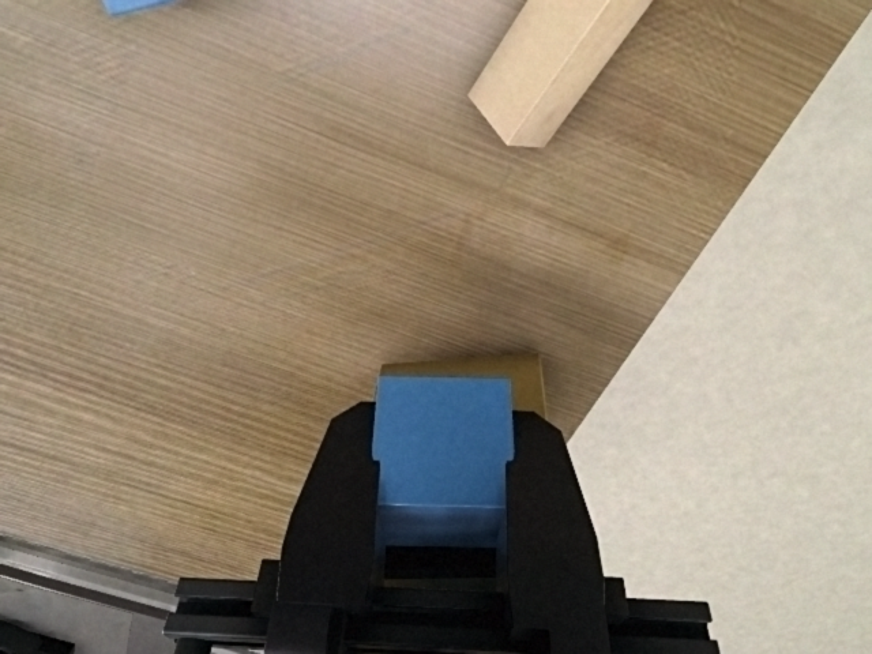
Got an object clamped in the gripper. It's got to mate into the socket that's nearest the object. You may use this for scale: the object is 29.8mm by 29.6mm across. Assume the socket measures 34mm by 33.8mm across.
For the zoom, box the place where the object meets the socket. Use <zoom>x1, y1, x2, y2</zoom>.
<zoom>320, 340, 630, 650</zoom>
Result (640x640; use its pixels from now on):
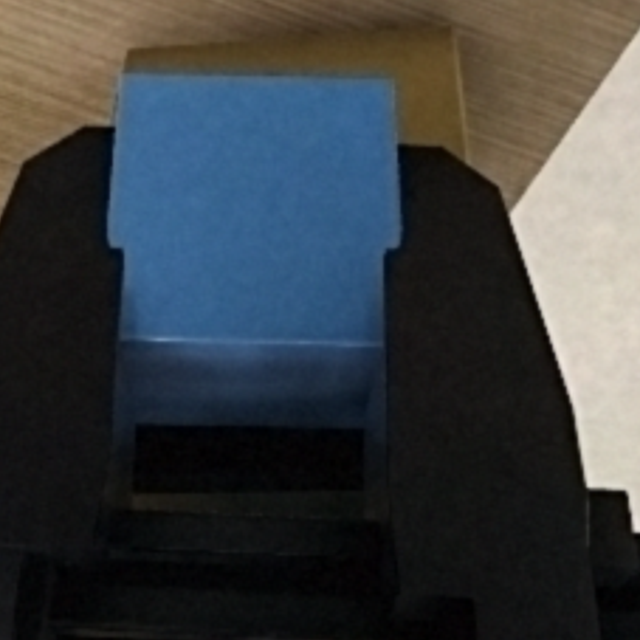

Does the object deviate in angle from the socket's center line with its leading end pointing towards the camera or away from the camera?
away

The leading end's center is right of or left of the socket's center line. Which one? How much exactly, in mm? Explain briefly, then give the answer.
Leading end at (252, 302), socket at (234, 355)
Gap along the axis ≈ 9.7 mm
Pushed straight in, it lands at (262, 356)
Its miss has a component of 27.8 px right
Scale that way ≈ 7.91 px/mm
Offset = 27.8 / 7.91 = 3.5 mm
=> right, 3.5 mm

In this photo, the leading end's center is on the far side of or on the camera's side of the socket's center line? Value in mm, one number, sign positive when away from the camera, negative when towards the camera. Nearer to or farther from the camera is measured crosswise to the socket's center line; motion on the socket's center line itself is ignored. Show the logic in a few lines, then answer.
Leading end at (252, 302), socket at (234, 355)
Gap along the axis ≈ 9.7 mm
Pushed straight in, it lands at (262, 356)
Its miss has a component of 6.7 px towards the camera
Scale that way ≈ 6.2 px/mm
Offset = 6.7 / 6.2 = 1.1 mm
=> -1.1

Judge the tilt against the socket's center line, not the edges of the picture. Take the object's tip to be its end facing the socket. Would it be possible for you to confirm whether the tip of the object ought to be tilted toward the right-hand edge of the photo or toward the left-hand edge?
It ought to be tilted toward the right-hand edge.

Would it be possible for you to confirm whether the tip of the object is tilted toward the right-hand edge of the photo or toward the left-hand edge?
It is tilted toward the left-hand edge.
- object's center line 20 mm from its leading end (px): (253, 238)
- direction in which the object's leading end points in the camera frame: [0.00, 0.57, 0.82]
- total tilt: 25°
